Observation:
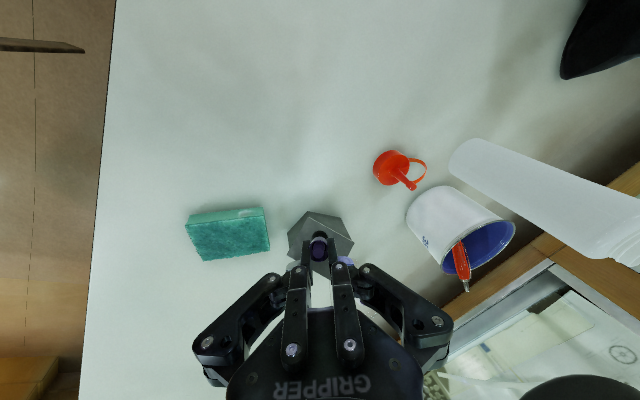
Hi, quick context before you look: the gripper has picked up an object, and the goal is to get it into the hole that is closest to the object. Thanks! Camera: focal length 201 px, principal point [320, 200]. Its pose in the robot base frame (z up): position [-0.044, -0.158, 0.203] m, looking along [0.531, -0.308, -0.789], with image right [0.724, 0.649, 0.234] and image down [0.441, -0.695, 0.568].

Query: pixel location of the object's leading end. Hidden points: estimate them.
[319, 244]

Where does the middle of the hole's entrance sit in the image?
[319, 238]

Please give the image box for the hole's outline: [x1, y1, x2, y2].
[311, 230, 328, 247]

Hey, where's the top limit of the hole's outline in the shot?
[319, 230]

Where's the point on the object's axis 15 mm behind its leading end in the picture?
[318, 248]

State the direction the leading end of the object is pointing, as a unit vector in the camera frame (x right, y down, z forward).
[0.04, -0.03, 1.00]

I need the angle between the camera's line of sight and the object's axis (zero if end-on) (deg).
15

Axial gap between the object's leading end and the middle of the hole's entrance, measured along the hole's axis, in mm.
Hard to tell when looking along the axis: roughly 16 to 40 mm. A side view would settle it.

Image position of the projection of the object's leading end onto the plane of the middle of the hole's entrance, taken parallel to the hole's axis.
[320, 240]

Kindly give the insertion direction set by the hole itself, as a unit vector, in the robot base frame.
[0.59, -0.35, -0.72]

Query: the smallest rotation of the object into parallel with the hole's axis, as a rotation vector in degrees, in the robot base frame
[-5, -5, -2]

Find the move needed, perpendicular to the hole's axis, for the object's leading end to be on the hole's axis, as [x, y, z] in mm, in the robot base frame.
[-1.5, 0.7, -1.5]

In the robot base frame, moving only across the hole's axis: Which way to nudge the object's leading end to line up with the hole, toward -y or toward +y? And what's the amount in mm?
0.7 mm +y

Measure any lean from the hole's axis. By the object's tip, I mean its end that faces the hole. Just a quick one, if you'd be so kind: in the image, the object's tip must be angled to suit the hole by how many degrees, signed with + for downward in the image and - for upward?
+7°

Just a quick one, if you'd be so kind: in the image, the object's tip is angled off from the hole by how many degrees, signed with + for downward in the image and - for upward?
-7°

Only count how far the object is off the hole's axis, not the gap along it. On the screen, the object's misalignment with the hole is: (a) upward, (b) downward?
(b) downward

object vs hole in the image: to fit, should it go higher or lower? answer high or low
high
